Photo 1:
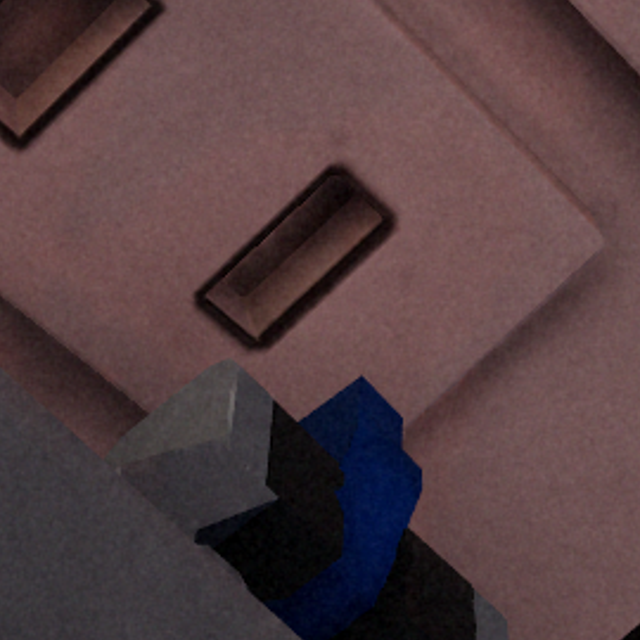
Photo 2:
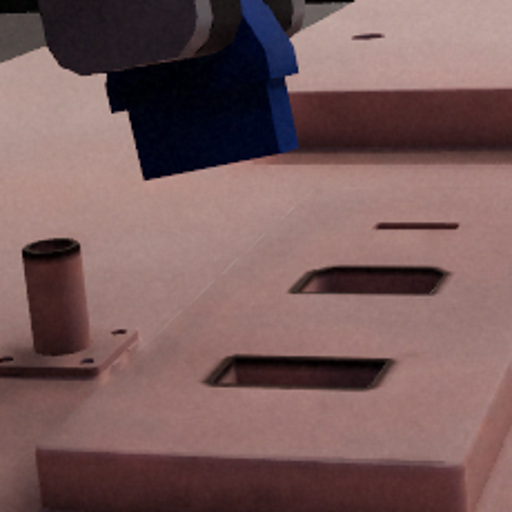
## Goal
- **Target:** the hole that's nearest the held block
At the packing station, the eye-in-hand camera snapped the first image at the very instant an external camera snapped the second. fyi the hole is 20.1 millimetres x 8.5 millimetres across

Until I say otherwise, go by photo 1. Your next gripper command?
Swing the held block's back end 12.6 degrees right, pivoting on its leading end. Move the held block 4.2 mm right and 6.0 mm towards the camera. Then slide it straight in.
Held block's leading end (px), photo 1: x=315, y=445
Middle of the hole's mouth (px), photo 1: x=295, y=259
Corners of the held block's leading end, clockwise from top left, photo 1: x=227, y=473, x=361, y=374, x=404, y=417, x=270, y=513
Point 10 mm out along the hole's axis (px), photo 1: x=310, y=301
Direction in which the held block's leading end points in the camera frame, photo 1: [0.03, -0.46, 0.88]
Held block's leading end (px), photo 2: x=221, y=164
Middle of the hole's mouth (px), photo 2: x=299, y=371
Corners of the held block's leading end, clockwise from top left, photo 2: x=143, y=181, x=165, y=174, x=299, y=148, x=281, y=154
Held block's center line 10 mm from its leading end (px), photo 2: x=203, y=82
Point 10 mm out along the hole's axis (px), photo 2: x=293, y=295
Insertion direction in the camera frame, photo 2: [0.06, 0.97, 0.25]
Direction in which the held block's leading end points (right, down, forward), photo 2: [0.21, 0.97, 0.09]
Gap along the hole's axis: 27.4 mm
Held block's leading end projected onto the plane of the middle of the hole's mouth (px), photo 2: x=241, y=380
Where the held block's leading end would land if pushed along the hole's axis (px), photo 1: x=274, y=317
